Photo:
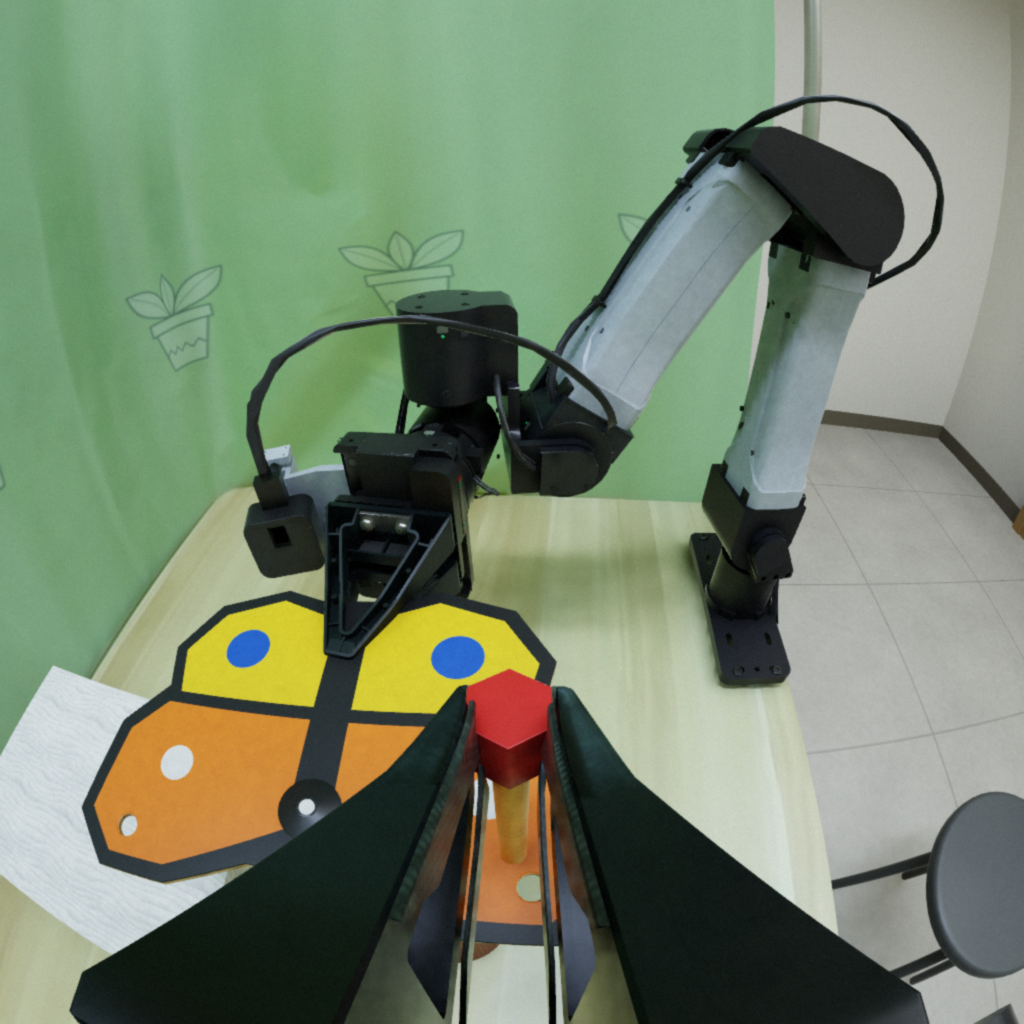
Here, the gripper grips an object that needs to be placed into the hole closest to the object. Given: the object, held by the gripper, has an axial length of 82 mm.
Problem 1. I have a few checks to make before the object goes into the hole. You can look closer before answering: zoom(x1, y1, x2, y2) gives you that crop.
zoom(470, 800, 620, 950)
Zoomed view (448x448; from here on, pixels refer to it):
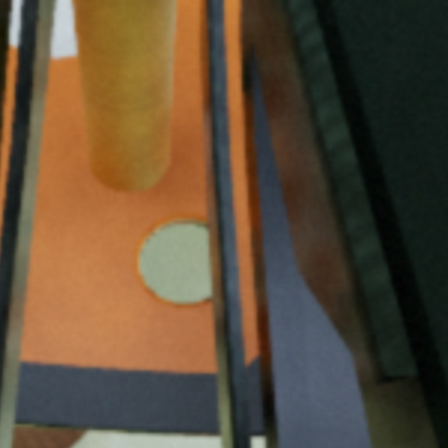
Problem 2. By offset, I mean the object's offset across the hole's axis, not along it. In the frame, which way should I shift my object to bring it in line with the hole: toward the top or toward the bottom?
bottom
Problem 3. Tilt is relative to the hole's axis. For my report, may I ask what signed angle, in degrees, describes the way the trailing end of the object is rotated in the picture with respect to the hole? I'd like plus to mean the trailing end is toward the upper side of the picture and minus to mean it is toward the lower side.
+3.9°
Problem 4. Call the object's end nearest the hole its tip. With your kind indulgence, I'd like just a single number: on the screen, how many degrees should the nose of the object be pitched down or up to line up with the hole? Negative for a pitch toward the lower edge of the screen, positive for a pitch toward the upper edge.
+3.9°
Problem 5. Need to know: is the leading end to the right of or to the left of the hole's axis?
left
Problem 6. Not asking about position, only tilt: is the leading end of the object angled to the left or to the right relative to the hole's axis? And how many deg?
left, 0.7°
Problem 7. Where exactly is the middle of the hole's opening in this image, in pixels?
(185, 260)
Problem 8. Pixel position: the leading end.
(129, 160)
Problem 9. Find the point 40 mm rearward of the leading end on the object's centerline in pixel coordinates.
(124, 10)
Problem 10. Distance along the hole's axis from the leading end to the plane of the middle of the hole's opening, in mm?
Can't tell exactly from nearly end-on: roughly 2 to 20 mm. A side view would settle it.
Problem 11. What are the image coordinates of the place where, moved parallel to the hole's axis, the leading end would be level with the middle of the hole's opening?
(131, 184)
